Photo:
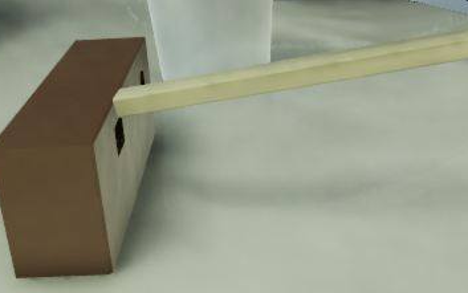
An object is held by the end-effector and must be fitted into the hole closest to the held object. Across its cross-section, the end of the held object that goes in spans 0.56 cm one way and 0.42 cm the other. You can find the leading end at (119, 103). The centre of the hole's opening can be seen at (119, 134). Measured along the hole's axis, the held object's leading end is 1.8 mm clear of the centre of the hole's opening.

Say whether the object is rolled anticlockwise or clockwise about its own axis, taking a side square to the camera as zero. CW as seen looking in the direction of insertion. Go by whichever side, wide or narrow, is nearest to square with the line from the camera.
Anticlockwise
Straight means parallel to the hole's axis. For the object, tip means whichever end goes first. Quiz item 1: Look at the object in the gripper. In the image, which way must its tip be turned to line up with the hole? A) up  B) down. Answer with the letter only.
A
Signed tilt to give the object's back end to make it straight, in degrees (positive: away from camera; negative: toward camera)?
+10°
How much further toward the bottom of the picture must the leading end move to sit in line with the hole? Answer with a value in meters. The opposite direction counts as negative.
0.0065
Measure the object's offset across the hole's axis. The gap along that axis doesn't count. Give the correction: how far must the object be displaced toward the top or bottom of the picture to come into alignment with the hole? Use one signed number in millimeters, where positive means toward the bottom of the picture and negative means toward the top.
+6.5 mm
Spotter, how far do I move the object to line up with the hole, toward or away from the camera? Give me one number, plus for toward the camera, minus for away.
-7.5 mm
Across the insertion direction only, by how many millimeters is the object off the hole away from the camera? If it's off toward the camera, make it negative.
-7.5 mm
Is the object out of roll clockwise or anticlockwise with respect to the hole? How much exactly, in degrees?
2 deg anticlockwise
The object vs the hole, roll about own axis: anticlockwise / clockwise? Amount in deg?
2 deg anticlockwise
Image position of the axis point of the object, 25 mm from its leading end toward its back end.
(239, 82)
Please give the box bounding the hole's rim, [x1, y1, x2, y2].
[114, 112, 124, 157]
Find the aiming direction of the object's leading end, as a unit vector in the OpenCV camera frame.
[-0.97, 0.16, 0.20]
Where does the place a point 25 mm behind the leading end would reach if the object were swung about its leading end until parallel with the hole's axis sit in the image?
(243, 97)
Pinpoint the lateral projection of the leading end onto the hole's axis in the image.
(128, 134)
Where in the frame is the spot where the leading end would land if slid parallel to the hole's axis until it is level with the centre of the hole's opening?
(110, 103)
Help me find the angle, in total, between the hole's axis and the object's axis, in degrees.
12
